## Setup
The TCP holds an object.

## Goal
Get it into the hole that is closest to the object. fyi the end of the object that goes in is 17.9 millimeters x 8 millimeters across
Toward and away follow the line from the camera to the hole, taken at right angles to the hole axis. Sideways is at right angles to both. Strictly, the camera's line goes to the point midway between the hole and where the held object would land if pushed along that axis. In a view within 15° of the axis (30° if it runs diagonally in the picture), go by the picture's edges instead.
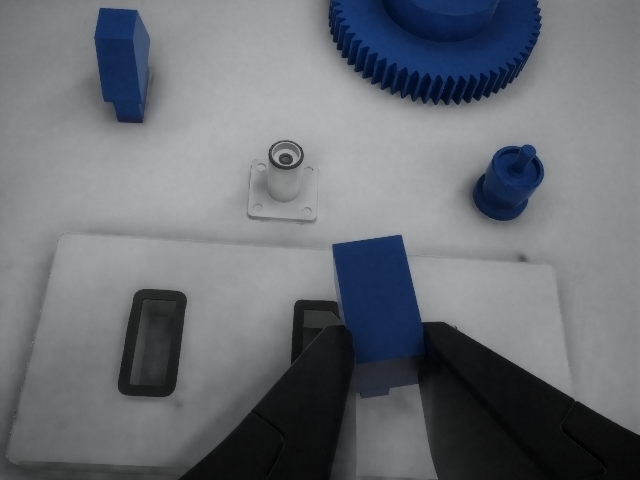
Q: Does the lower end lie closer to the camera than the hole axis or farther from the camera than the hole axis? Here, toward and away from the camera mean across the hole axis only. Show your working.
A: Lower end at (373, 351), hole at (324, 349)
Gap along the axis ≈ 13.3 mm
Pushed straight in, it lands at (363, 371)
Its miss has a component of 5.4 px closer to the camera
Scale that way ≈ 4.44 px/mm
Offset = 5.4 / 4.44 = 1.2 mm
Final answer: Closer

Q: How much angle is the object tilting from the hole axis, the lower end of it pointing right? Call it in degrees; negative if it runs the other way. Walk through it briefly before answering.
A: Lower end at (373, 351)
20 mm back along its center line: (377, 313)
If it were straight, that would be at (391, 313)
The difference has a component of 14.0 px left
At about 5.92 px/mm, that's 14.0 / 5.92 = 2.4 mm
Its tail end leans asin(2.4 / 20) = 7° that way, so its lower end points right
Final answer: 7

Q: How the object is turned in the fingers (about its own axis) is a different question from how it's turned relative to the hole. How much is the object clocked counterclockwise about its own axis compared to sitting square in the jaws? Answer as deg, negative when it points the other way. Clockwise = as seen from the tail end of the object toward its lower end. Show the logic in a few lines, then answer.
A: Across its lower end, its midline runs from (353, 354) to (393, 348)
Square in the fingers, that would run from (353, 352) to (393, 350)
So it's rolled about 6° counterclockwise
Final answer: 6

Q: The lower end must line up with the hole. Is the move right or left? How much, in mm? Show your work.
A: Lower end at (373, 351), hole at (324, 349)
Gap along the axis ≈ 13.3 mm
Pushed straight in, it lands at (363, 371)
Its miss has a component of 43.9 px right
Scale that way ≈ 4.66 px/mm
Offset = 43.9 / 4.66 = 9.4 mm
Final answer: Left, 9.4 mm

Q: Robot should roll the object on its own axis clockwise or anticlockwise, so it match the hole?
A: clockwise

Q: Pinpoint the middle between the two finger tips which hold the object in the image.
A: (377, 354)

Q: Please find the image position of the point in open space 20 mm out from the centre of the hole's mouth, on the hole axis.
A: (334, 315)

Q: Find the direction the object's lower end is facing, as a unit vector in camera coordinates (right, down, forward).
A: [0.04, 0.47, 0.88]

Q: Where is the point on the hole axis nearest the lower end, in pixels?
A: (331, 328)

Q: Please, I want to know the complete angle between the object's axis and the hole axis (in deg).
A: 7 degrees
